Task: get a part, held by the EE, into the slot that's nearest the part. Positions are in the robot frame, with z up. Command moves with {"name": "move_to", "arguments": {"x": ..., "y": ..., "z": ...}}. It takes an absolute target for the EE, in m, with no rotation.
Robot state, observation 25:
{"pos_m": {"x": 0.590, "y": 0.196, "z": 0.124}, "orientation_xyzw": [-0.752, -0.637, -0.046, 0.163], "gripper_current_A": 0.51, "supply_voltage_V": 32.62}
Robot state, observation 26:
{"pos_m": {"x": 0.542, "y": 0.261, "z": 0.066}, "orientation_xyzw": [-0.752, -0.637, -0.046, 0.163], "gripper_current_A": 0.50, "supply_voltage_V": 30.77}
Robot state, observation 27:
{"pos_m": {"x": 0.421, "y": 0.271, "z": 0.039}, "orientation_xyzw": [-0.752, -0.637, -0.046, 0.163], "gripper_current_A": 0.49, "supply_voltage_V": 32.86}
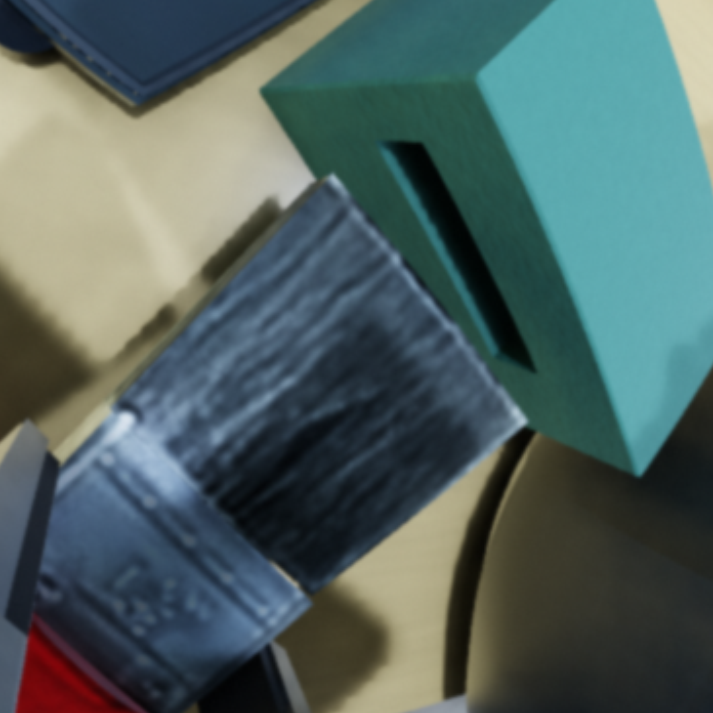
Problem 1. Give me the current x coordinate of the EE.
0.421
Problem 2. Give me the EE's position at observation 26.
{"x": 0.542, "y": 0.261, "z": 0.066}
